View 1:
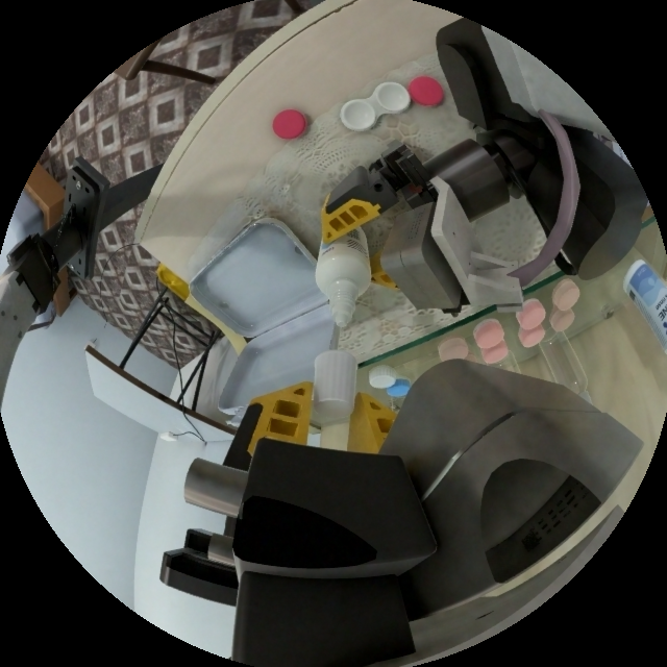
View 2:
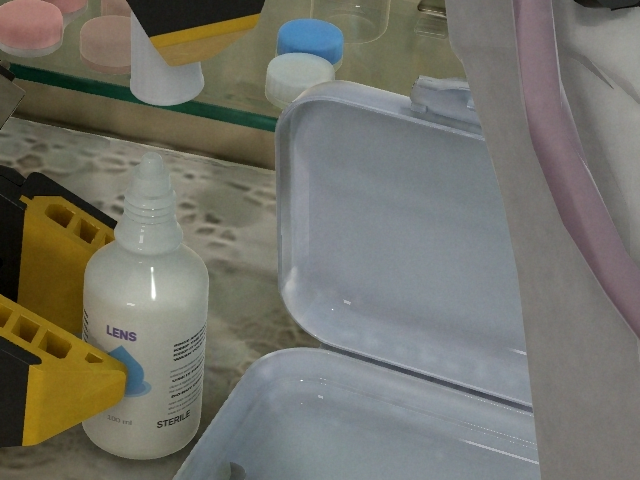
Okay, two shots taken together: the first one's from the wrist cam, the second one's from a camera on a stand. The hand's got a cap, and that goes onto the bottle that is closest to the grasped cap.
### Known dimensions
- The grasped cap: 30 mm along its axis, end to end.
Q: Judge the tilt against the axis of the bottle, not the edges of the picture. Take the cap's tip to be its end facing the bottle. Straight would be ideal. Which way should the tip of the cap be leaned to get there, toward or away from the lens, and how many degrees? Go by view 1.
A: Toward the lens, 6.2°
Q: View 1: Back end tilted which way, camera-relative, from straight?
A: Toward the camera.
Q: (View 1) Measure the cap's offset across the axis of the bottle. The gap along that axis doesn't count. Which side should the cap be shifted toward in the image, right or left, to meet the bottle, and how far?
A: Right, 2.1 mm
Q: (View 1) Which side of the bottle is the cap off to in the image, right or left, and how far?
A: Left, 2.1 mm
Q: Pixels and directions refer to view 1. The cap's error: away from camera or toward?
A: Away from the camera.
